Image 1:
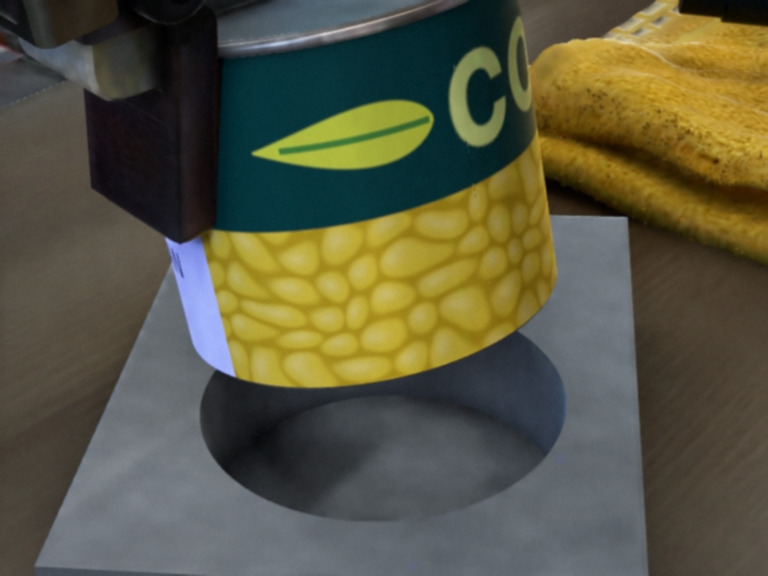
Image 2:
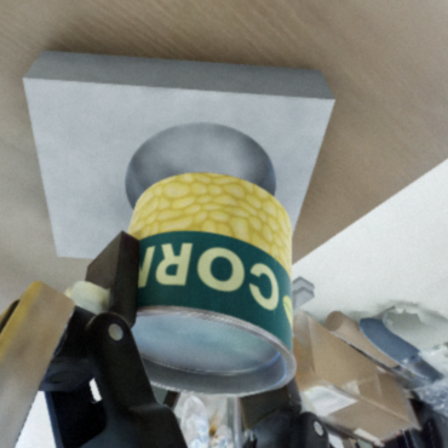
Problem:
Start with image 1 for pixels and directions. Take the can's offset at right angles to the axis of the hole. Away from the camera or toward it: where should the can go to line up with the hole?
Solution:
Away from it
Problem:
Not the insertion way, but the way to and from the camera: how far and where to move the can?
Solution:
4.5 mm farther from the camera
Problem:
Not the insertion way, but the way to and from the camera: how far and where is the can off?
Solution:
4.5 mm too close to the camera
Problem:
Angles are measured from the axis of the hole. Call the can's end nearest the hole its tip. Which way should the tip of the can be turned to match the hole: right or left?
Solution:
Left
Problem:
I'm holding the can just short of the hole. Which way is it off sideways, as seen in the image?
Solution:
Left.
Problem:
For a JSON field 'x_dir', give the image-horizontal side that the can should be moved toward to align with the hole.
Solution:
right
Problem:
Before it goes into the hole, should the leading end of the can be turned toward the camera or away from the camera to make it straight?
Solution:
away
